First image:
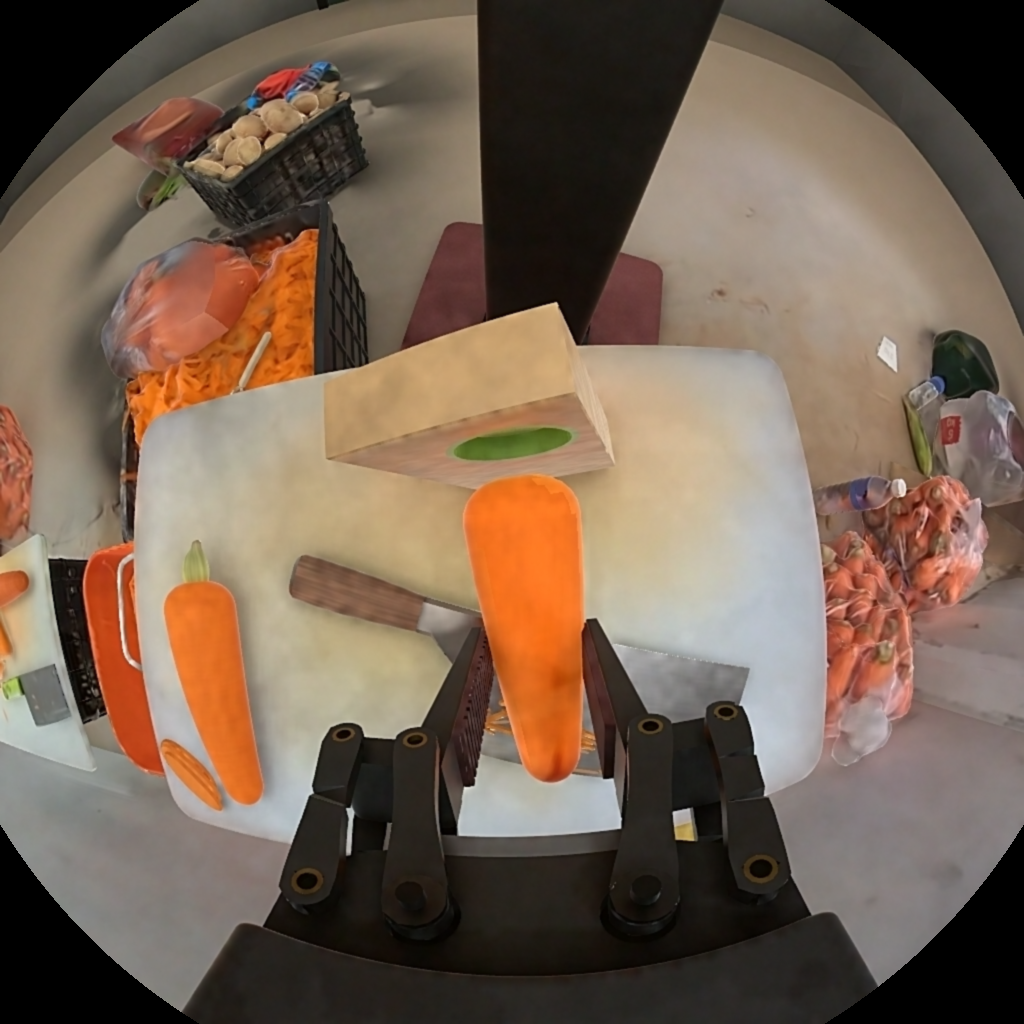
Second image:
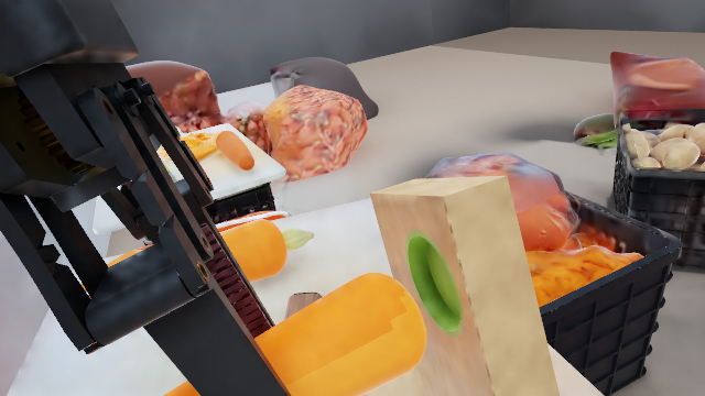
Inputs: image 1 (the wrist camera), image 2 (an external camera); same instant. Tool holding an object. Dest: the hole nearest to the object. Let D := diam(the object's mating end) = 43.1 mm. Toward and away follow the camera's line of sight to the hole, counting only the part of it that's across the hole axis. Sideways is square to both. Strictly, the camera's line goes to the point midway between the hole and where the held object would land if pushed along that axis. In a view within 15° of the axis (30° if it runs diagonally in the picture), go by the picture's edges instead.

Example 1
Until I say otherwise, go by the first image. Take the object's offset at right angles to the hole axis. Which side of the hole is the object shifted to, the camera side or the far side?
The far side, 8.7 mm.

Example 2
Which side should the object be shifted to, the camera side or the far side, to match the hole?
The camera side, 8.7 mm.

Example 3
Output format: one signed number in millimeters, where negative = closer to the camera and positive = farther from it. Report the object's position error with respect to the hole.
8.7

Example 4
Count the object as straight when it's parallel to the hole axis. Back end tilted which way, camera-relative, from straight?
Away from the camera.

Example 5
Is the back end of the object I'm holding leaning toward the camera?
No.
